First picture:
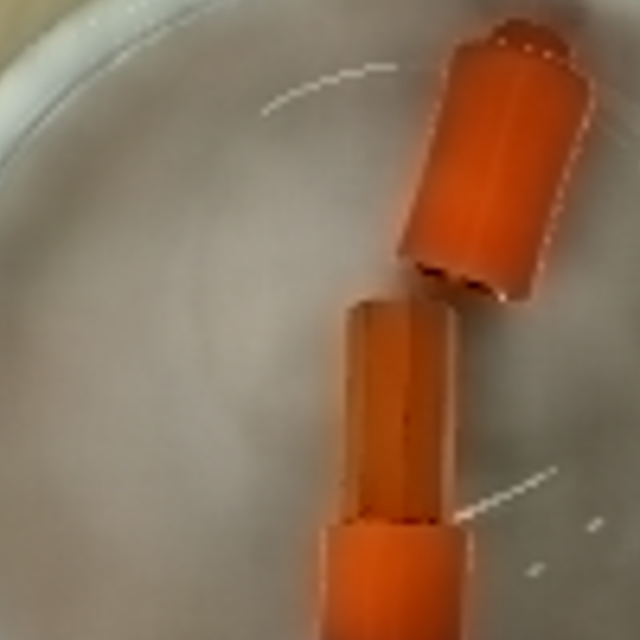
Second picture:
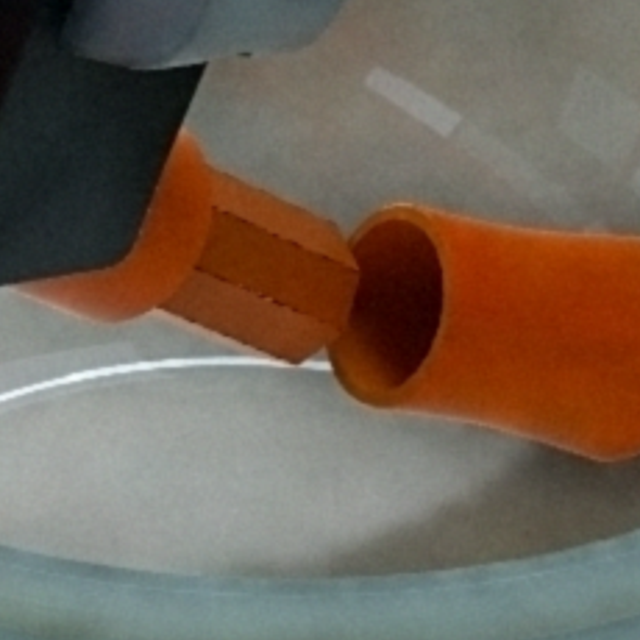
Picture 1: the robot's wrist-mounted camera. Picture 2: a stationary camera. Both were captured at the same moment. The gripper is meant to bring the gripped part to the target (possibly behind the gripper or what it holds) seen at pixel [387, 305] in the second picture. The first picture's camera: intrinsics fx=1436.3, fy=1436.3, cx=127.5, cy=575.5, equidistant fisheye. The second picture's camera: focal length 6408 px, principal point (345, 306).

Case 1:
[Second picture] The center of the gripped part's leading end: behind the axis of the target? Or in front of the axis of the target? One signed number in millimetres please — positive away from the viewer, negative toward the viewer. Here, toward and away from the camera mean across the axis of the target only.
+6
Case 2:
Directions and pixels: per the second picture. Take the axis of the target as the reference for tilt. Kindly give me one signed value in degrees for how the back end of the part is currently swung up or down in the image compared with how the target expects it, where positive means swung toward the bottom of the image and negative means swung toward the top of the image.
-7°
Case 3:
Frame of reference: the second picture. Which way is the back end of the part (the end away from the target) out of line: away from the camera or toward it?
Toward it
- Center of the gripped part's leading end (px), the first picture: (403, 310)
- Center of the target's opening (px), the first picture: (461, 281)
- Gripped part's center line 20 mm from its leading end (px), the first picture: (398, 471)
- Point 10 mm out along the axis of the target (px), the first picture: (437, 359)
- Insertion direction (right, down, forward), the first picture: [0.28, -0.94, -0.20]
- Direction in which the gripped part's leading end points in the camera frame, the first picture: [0.06, -1.00, 0.06]
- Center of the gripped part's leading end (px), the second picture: (292, 290)
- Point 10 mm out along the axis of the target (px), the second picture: (295, 288)
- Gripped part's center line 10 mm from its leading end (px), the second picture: (230, 263)
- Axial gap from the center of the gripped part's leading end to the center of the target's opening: 6 mm
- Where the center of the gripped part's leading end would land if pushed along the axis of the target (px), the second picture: (343, 299)
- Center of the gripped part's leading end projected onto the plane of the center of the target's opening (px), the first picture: (416, 267)
